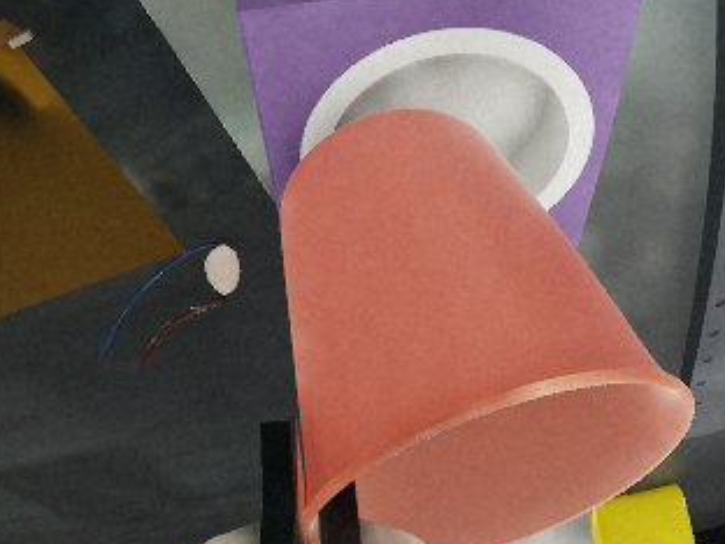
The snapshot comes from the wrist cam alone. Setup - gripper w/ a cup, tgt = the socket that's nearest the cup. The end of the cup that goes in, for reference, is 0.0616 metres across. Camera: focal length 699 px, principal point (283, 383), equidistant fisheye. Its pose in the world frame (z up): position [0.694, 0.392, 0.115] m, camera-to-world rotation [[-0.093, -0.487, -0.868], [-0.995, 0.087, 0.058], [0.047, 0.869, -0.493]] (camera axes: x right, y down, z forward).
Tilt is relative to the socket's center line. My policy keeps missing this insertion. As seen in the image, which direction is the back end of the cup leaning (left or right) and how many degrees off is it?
Right, 8.4 degrees

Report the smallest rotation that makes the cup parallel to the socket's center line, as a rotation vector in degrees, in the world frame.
[-8, -2, 0]

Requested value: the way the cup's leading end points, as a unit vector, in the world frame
[-0.03, 0.14, -0.99]

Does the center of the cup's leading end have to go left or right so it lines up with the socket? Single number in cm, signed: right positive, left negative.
1.77

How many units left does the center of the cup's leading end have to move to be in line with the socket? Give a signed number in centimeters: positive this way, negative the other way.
-1.77

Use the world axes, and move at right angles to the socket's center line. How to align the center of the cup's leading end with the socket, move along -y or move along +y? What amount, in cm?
-y, 1.62 cm

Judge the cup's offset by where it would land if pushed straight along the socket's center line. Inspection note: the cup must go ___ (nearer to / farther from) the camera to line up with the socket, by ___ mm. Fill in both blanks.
Nearer to, 4.2 mm
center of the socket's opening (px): (451, 154)
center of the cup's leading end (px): (389, 194)
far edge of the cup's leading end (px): (409, 260)
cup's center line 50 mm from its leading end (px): (454, 354)
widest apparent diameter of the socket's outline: 244 px
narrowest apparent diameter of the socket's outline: 178 px
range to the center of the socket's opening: 18.0 cm
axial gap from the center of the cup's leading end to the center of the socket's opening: 0.46 cm
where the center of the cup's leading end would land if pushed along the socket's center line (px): (387, 181)
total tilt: 8.4°
